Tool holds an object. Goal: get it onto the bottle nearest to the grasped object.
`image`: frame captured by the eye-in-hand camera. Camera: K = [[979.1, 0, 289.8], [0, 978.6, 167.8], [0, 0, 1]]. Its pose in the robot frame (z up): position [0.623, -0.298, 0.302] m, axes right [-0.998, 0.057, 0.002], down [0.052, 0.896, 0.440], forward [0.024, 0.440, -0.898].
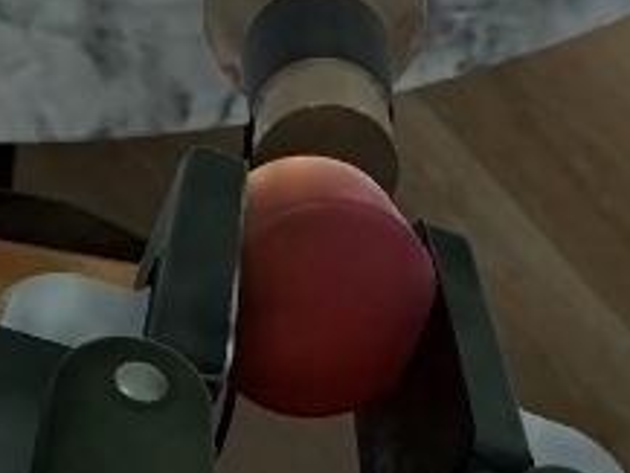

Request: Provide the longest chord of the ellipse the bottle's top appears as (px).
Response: 148 px

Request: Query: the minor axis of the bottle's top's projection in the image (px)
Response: 132 px

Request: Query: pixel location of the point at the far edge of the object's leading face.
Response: (308, 347)

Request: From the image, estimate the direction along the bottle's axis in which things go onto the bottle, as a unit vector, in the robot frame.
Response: [0.00, 0.00, -1.00]

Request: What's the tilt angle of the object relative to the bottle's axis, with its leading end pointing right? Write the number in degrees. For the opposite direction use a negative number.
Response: -7

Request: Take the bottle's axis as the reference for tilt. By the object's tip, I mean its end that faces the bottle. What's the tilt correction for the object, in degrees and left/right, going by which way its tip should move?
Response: 7° right

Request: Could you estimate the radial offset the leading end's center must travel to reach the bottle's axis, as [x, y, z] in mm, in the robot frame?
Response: [-3.7, 0.2, 0.0]

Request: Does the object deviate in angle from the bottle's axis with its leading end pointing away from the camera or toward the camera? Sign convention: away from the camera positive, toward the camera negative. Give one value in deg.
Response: 10

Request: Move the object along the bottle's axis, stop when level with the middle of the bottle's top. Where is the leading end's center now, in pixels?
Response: (299, 172)

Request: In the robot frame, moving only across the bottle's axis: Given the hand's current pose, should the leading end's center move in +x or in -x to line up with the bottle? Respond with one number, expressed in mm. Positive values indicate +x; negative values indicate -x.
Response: -3.7

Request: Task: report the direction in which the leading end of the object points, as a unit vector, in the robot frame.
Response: [0.13, 0.18, -0.98]

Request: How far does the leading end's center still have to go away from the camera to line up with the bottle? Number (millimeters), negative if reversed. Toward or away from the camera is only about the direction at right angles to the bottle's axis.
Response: 0.2

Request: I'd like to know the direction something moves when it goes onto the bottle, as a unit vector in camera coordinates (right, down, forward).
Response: [0.00, -0.44, 0.90]

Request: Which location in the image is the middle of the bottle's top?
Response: (325, 172)
